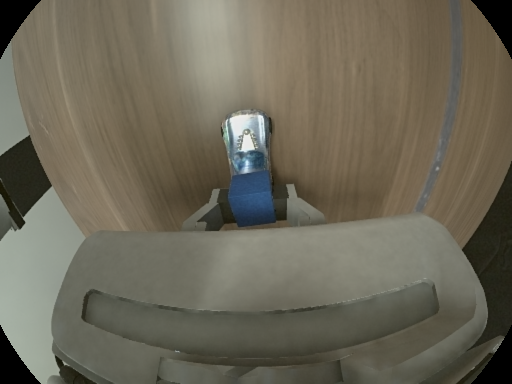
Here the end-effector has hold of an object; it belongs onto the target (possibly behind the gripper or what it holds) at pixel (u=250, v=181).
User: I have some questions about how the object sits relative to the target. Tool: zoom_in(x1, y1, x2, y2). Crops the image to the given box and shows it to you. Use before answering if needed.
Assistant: zoom_in(190, 150, 290, 250)
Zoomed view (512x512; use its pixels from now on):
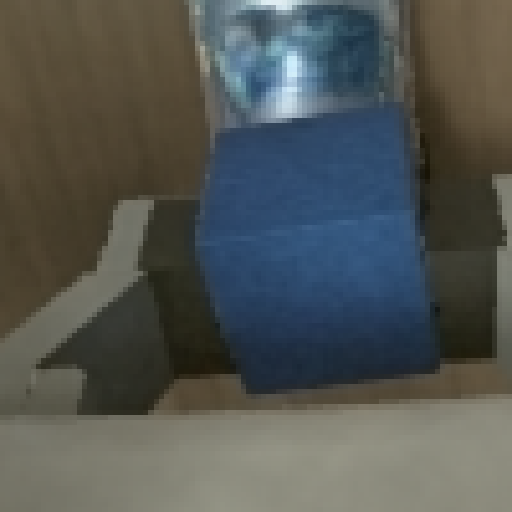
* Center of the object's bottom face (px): (325, 191)
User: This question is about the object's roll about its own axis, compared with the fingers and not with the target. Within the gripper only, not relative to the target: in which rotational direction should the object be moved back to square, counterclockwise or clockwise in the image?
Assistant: Clockwise
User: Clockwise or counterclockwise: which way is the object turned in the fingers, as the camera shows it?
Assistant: counterclockwise
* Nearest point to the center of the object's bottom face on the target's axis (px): (310, 166)
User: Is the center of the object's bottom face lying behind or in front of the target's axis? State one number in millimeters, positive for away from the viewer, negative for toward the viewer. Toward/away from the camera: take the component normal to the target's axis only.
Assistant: 4.1
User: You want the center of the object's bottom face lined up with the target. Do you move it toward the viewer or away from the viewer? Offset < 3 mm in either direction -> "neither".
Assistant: Toward
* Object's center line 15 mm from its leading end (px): (324, 261)
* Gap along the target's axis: 2.0 mm
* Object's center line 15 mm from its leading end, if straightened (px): (325, 261)
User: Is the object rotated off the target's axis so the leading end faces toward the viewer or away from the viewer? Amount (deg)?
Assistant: 0 deg
